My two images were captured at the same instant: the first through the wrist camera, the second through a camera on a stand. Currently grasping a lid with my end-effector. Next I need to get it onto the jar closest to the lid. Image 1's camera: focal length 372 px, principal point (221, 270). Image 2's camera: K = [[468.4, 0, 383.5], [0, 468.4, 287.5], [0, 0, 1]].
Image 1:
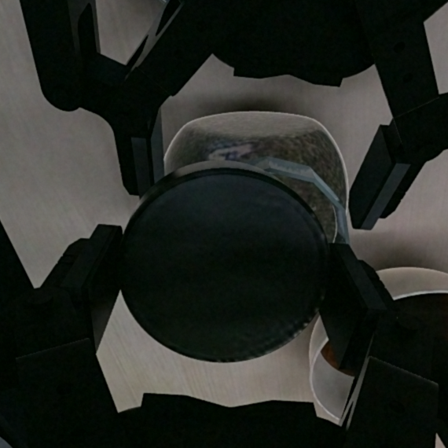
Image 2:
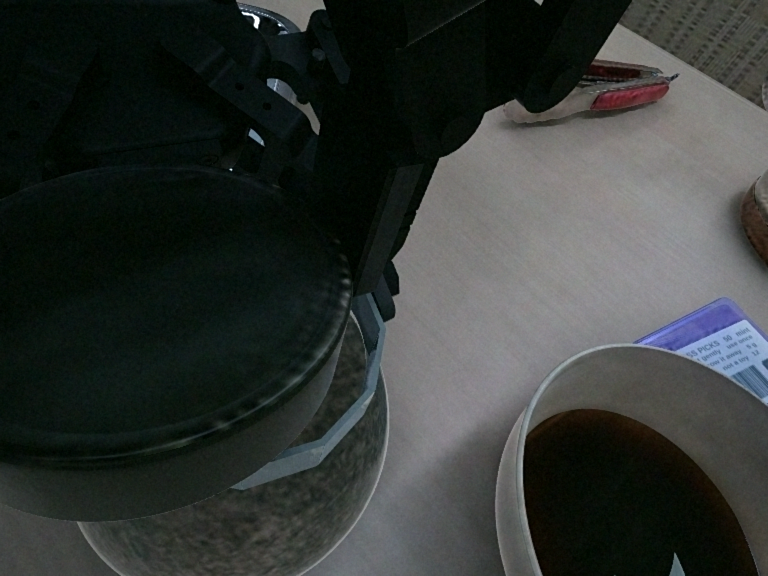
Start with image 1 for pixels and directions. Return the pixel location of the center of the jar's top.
(267, 249)
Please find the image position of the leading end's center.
(220, 257)
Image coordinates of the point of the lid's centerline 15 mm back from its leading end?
(220, 275)
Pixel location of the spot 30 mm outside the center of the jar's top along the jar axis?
(274, 298)
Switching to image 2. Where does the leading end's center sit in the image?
(161, 335)
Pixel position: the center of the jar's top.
(250, 325)
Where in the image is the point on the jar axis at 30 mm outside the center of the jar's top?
(250, 233)
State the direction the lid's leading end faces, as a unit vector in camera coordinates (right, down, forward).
[-0.16, 0.70, 0.70]
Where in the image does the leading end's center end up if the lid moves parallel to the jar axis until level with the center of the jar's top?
(167, 354)
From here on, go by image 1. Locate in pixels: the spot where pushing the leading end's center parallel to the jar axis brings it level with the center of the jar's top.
(220, 246)
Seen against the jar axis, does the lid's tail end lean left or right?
right
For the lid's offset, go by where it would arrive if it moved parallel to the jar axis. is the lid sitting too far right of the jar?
no
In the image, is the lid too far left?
Yes
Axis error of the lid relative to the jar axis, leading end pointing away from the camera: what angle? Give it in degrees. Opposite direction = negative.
9
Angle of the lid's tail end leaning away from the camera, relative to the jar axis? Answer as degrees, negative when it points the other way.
-9
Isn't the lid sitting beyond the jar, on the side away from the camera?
No
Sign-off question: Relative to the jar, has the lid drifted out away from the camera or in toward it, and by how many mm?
In toward the camera, 2.3 mm
